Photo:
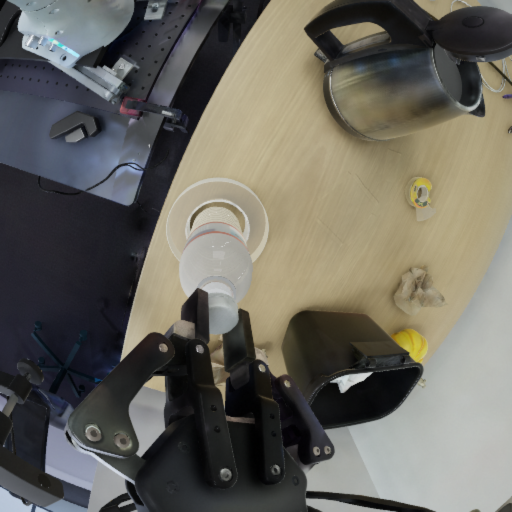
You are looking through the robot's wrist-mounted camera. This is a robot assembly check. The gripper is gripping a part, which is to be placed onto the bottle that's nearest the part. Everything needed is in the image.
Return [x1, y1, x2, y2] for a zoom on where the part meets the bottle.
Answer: [170, 230, 270, 330]
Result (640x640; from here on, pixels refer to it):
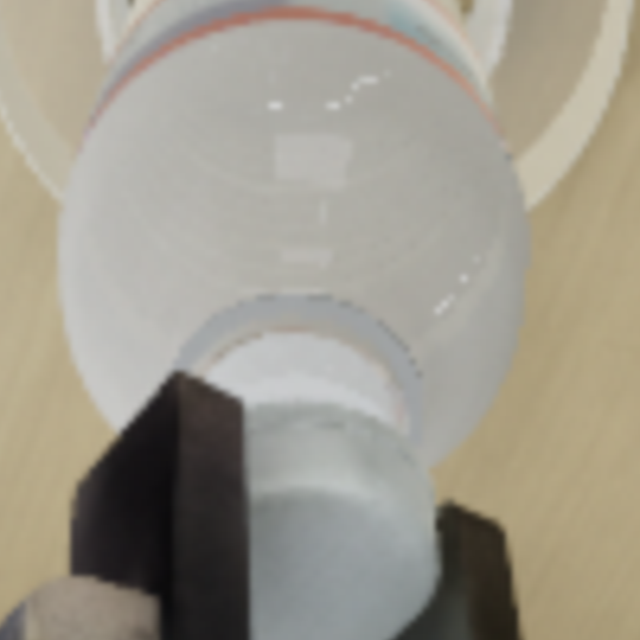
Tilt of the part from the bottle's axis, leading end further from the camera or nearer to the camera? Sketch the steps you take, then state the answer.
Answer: If it were straight, the part would be seen about 33° from end-on
It's seen about 45° from end-on
Its tail end leans 45 - 33 = 12° further from the camera, so its leading end points nearer to the camera
Answer: Nearer
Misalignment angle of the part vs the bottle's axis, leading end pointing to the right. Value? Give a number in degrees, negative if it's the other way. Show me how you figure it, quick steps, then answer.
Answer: Leading end at [294, 502]
10 mm back along its center line: [300, 575]
If it were straight, that would be at [295, 559]
The difference has a component of 4.7 px to the right
At about 10.42 px/mm, that's 4.7 / 10.42 = 0.5 mm
Its tail end leans asin(0.5 / 10) = 3° that way, so its leading end points to the left
Answer: -3
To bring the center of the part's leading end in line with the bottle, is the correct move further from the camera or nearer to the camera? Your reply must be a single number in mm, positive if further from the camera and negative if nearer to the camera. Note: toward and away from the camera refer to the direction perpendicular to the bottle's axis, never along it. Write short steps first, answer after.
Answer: Leading end at [294, 502], bottle at [294, 467]
Gap along the axis ≈ 7.0 mm
Pushed straight on, it lands at [294, 466]
Its miss has a component of 1.1 px nearer to the camera
Scale that way ≈ 8.11 px/mm
Offset = 1.1 / 8.11 = 0.1 mm
Answer: 0.1
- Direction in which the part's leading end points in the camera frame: [-0.17, -0.55, 0.82]
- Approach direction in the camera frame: [-0.14, -0.36, 0.92]
